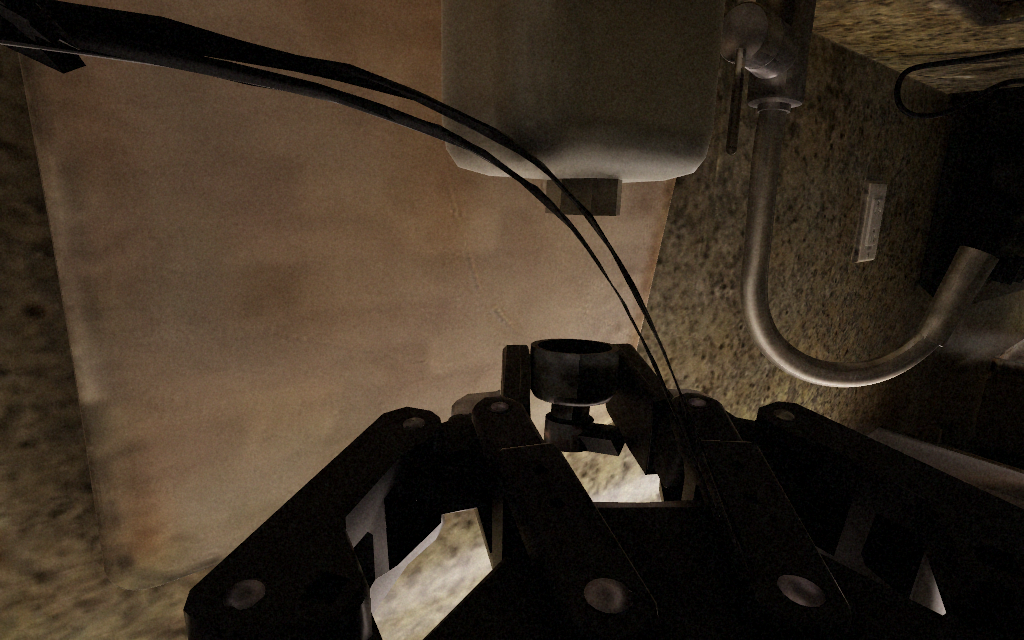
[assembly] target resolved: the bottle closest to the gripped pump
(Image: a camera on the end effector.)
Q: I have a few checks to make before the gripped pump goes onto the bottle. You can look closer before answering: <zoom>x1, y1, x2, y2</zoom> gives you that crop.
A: <zoom>360, 130, 740, 510</zoom>
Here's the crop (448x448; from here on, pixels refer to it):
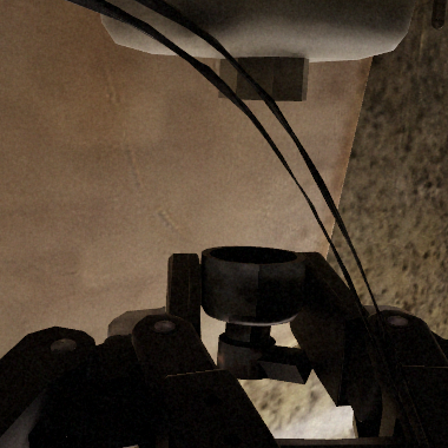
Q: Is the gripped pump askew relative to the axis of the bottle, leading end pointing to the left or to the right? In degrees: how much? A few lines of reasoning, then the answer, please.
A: Leading end at [253, 252]
30 mm back along its center line: [244, 368]
If it were straight, that would be at [246, 366]
The difference has a component of 1.9 px to the left
At about 3.98 px/mm, that's 1.9 / 3.98 = 0.5 mm
Its rear end leans asin(0.5 / 30) = 1° that way, so its leading end points to the right
Answer: right, 1°
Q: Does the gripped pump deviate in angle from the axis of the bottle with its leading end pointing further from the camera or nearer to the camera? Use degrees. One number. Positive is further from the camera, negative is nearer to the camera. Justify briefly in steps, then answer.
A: Leading end at [253, 252]
30 mm back along its center line: [244, 368]
If it were straight, that would be at [246, 366]
The difference has a component of 2.6 px nearer to the camera
At about 1.7 px/mm, that's 2.6 / 1.7 = 1.5 mm
Its rear end leans asin(1.5 / 30) = 3° that way, so its leading end points further from the camera
Answer: 3
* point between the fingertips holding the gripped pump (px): [244, 284]
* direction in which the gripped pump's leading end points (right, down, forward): [0.05, -0.98, -0.17]
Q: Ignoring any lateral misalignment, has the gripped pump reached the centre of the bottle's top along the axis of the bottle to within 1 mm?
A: no
